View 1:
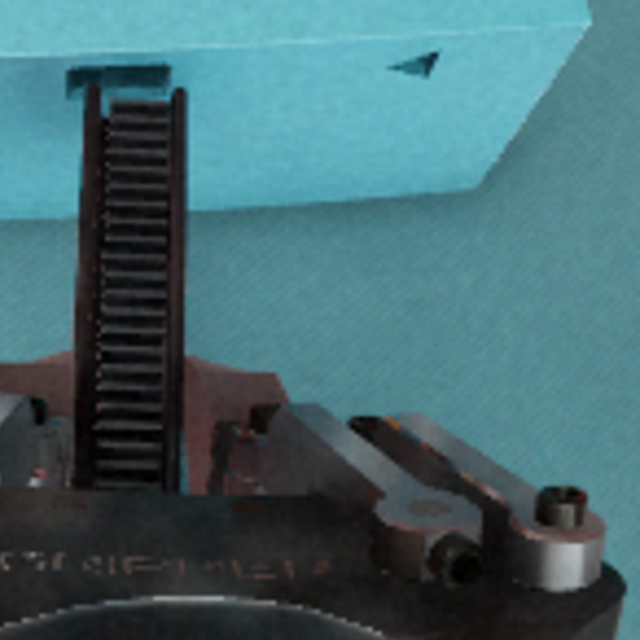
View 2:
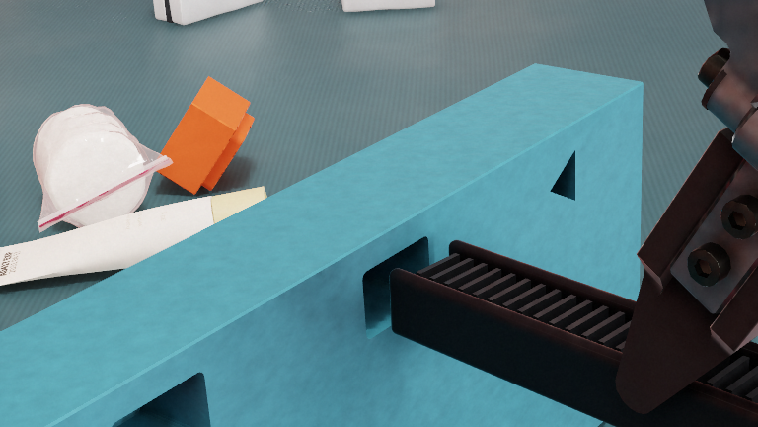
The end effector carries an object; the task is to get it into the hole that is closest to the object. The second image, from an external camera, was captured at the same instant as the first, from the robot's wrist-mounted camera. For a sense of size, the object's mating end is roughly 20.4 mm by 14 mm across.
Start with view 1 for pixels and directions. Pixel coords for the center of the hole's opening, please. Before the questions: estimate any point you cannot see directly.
(118, 82)
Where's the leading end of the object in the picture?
(134, 98)
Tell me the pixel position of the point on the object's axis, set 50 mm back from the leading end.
(127, 336)
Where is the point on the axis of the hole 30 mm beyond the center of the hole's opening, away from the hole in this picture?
(129, 218)
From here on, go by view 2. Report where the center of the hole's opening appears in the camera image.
(397, 287)
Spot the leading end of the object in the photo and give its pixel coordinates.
(422, 284)
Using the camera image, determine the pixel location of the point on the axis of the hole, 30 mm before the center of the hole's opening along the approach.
(524, 325)
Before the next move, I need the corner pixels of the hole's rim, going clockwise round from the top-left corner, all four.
(362, 274), (428, 234), (431, 299), (366, 341)
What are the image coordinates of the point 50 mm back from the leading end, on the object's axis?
(631, 364)
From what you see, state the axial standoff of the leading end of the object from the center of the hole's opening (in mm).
4.0 mm
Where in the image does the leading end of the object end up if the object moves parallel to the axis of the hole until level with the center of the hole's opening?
(407, 279)
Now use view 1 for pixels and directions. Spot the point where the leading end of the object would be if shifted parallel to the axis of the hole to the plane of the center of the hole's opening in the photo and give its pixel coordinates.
(133, 81)
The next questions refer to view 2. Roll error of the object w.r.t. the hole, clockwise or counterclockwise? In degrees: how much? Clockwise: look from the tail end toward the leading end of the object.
clockwise, 1°
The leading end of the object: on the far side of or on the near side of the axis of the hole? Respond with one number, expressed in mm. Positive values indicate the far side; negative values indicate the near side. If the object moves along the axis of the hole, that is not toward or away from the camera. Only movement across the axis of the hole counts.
+2.4
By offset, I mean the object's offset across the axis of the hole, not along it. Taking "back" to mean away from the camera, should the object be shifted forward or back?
forward
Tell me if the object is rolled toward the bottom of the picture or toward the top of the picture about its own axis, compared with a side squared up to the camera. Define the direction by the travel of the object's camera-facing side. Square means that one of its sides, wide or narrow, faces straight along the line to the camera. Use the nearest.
down
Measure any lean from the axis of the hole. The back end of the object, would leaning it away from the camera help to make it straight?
Yes
